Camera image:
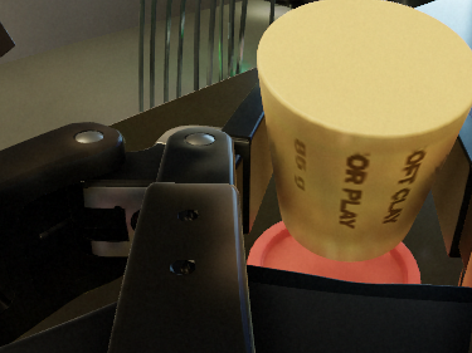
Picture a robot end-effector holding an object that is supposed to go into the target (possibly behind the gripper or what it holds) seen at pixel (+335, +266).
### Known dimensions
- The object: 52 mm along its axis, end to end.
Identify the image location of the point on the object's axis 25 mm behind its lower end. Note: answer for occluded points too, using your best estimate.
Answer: (356, 144)
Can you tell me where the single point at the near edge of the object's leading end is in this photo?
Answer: (336, 262)
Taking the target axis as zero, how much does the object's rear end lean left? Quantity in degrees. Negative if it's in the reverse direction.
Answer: 1
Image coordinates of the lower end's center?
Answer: (347, 204)
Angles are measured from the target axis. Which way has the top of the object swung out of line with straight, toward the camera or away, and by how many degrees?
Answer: Toward the camera, 17°
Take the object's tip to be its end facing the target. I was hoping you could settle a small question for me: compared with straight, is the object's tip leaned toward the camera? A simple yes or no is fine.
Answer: No
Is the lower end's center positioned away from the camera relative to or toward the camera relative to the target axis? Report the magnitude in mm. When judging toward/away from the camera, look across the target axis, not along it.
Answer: 0.3 mm toward
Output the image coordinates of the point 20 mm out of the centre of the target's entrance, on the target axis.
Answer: (344, 218)
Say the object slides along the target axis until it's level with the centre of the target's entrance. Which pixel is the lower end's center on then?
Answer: (335, 267)
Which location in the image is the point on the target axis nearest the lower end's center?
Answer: (346, 203)
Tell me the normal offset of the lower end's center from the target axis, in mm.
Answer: 0.3
